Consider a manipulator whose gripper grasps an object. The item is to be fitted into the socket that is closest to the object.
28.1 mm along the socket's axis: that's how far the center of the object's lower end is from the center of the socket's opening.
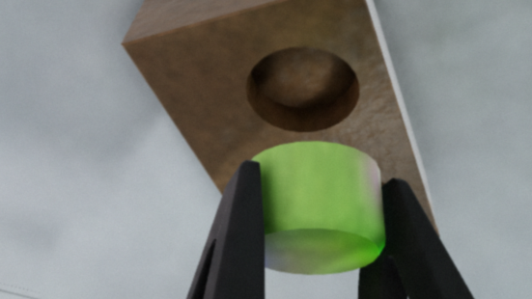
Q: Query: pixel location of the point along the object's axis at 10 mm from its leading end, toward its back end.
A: [312, 219]

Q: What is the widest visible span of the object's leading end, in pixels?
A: 135 px

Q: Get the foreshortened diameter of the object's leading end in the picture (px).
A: 62 px

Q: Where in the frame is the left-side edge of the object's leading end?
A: [245, 174]

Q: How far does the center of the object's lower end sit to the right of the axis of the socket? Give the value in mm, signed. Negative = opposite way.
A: +2.8

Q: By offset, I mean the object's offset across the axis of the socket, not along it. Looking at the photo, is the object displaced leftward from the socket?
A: No

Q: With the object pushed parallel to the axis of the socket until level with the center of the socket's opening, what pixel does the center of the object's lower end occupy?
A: [313, 92]

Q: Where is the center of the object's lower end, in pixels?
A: [312, 175]

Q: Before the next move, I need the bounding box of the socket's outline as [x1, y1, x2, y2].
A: [245, 46, 359, 132]

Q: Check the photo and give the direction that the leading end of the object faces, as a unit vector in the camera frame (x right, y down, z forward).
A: [0.01, -0.73, 0.68]

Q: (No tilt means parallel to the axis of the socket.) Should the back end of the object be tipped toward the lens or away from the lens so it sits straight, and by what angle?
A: Toward the lens, 12.9°

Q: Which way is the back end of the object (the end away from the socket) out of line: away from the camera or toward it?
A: Away from the camera

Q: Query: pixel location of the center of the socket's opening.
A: [302, 92]
